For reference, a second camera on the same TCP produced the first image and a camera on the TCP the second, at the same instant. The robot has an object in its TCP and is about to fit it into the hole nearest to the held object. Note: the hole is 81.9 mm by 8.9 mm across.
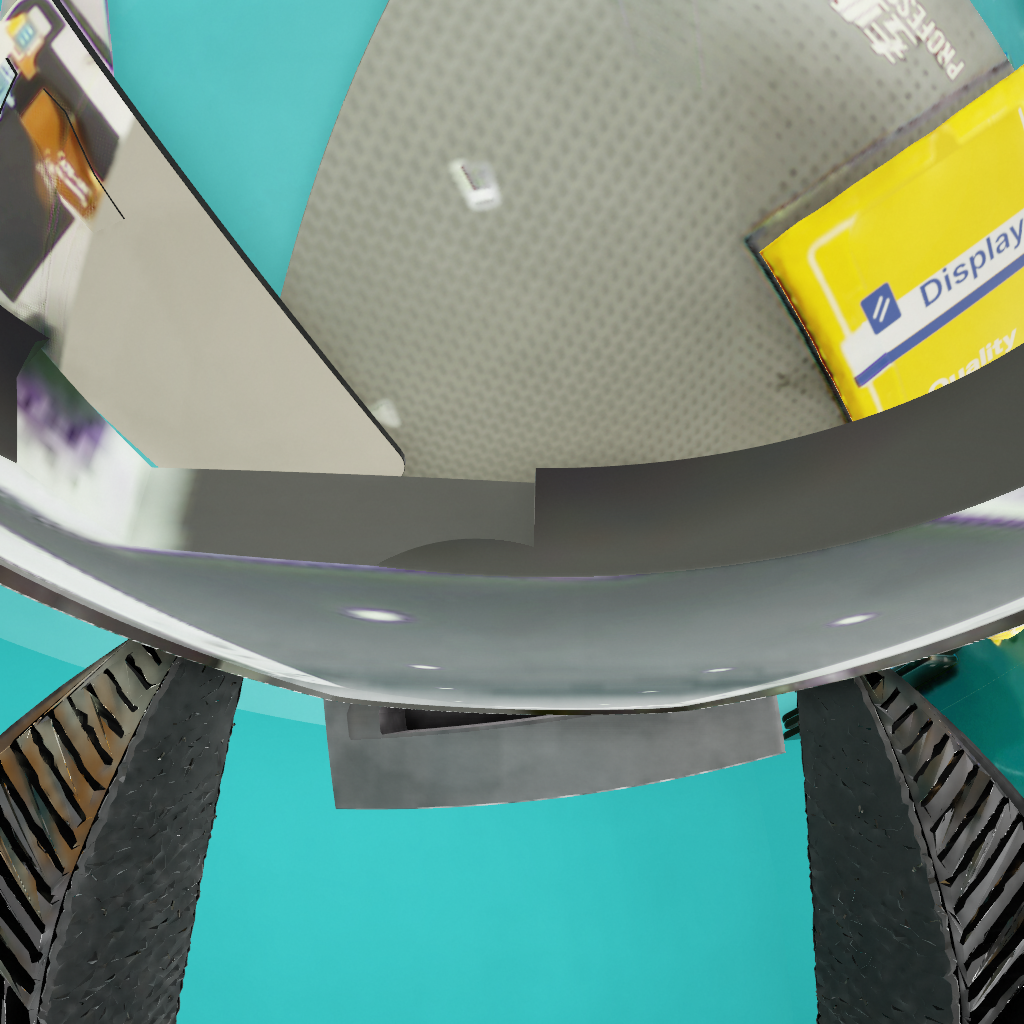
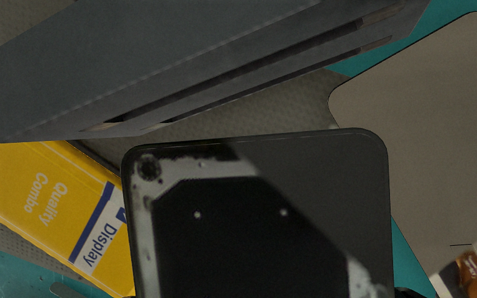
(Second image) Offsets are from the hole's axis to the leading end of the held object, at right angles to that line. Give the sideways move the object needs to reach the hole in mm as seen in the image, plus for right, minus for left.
-1.7 mm
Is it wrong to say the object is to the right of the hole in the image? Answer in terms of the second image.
No
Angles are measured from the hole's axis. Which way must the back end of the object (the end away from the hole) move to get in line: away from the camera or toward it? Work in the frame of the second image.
Toward it
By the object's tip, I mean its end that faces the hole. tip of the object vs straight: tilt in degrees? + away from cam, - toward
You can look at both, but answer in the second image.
-7°
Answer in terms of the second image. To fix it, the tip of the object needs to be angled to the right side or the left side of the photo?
It needs to be angled to the left side.
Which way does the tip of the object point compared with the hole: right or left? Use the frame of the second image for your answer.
Right
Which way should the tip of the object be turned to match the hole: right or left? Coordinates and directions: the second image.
Left
